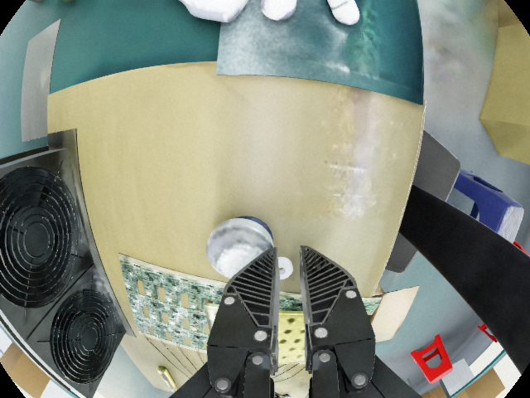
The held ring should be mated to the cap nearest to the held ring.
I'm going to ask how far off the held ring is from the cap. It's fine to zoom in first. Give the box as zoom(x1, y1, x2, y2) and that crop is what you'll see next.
zoom(140, 140, 370, 370)
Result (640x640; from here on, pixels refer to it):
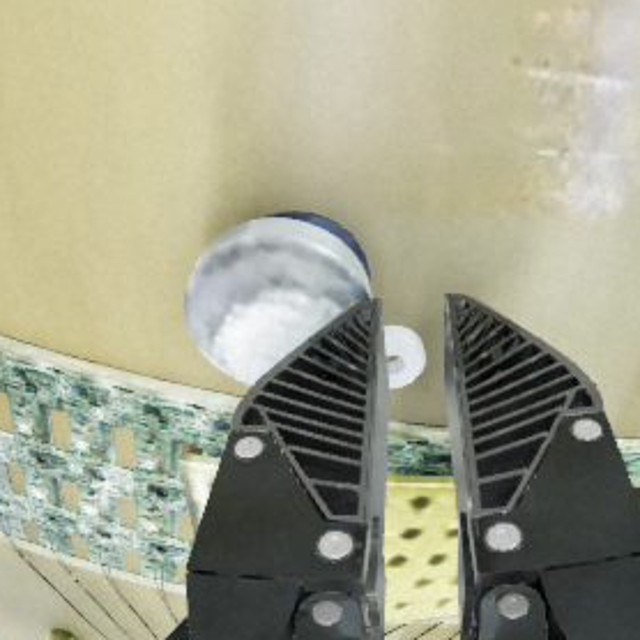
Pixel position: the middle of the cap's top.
[276, 321]
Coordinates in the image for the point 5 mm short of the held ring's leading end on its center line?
[392, 365]
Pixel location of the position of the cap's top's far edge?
[278, 392]
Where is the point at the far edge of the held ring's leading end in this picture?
[387, 378]
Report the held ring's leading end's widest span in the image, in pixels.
67
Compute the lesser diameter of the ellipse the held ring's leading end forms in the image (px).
52
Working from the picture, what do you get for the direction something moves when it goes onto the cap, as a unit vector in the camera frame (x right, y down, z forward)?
[0.00, -0.34, 0.94]
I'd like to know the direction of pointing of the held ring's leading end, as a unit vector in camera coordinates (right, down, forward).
[-0.06, -0.33, 0.94]
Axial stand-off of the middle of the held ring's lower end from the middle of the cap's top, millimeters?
4.7 mm
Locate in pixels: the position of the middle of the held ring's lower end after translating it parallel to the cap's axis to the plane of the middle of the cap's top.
[388, 341]
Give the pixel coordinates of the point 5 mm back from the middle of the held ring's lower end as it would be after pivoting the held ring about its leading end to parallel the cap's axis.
[391, 365]
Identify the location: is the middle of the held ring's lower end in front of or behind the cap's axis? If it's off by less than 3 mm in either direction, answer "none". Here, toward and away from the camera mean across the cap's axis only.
Behind
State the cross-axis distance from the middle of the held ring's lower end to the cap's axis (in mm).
27.7
